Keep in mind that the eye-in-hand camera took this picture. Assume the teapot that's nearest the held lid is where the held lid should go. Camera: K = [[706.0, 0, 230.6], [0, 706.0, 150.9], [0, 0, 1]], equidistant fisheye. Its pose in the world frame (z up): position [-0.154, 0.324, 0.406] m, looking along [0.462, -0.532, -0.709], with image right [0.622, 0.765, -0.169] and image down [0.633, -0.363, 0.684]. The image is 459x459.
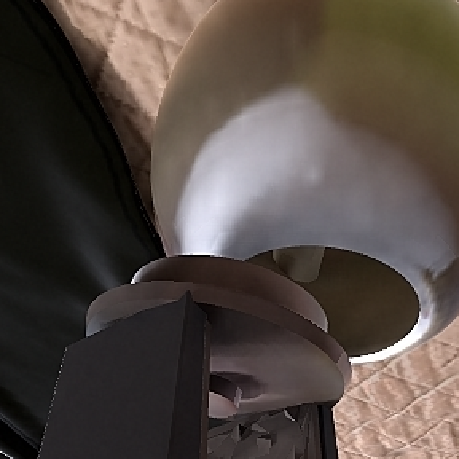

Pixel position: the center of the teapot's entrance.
(319, 308)

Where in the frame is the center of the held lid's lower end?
(227, 313)

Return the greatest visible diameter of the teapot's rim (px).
200

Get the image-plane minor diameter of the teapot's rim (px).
112

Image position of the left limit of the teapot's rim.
(219, 293)

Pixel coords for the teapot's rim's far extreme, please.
(307, 357)

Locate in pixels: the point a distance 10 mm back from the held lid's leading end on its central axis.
(214, 363)

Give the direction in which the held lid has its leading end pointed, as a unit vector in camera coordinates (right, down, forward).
[0.21, -0.71, 0.67]

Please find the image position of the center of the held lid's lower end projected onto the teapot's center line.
(313, 359)

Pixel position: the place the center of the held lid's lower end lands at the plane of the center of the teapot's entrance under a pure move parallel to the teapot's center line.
(238, 262)

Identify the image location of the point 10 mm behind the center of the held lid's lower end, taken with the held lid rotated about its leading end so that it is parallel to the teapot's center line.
(217, 362)

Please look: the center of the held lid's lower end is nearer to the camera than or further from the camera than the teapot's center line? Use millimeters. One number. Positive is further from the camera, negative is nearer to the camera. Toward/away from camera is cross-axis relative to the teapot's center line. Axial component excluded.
-11

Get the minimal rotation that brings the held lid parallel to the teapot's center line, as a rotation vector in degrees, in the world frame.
[-4, -1, 0]

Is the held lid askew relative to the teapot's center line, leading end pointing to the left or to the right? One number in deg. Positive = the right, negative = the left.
2

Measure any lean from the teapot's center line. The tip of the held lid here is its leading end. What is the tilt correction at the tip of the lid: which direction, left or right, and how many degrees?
Left, 2°

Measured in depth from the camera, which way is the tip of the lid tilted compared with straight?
Toward the camera

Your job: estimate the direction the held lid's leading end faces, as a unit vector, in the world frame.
[-0.01, 0.07, -1.00]

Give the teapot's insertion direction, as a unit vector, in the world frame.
[0.00, 0.00, -1.00]

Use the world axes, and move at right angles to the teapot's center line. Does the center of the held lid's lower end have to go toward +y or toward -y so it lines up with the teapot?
+y
